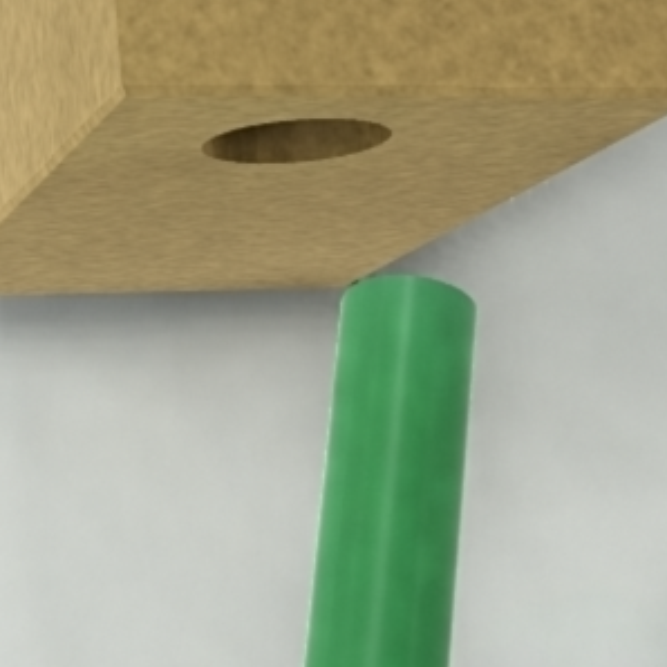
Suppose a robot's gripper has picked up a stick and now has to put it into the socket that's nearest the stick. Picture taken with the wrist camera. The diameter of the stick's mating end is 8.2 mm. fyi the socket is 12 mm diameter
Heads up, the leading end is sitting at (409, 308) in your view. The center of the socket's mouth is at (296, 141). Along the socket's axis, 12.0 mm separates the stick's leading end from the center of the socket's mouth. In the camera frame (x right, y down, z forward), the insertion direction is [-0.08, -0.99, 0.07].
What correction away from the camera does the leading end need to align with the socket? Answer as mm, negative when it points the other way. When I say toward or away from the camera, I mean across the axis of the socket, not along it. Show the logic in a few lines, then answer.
Leading end at (409, 308), socket at (296, 141)
Gap along the axis ≈ 12.0 mm
Pushed straight in, it lands at (392, 105)
Its miss has a component of 28.2 px toward the camera
Scale that way ≈ 3.75 px/mm
Offset = 28.2 / 3.75 = 7.5 mm
Final answer: 7.5
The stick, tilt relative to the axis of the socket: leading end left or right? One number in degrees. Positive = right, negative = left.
10
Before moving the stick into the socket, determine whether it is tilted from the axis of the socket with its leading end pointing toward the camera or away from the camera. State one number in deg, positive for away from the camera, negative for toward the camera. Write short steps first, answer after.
If it were straight, the stick would be seen about 82° from end-on
It's seen about 62° from end-on
Its tail end leans 82 - 62 = 20° toward the camera, so its leading end points away from the camera
Final answer: 20
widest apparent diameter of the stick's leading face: 137 px
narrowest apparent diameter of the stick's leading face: 64 px
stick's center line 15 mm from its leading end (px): (386, 545)
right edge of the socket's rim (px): (393, 133)
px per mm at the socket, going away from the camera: 3.6
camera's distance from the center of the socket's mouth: 15.1 cm
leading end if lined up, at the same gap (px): (311, 334)
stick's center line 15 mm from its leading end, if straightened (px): (430, 564)
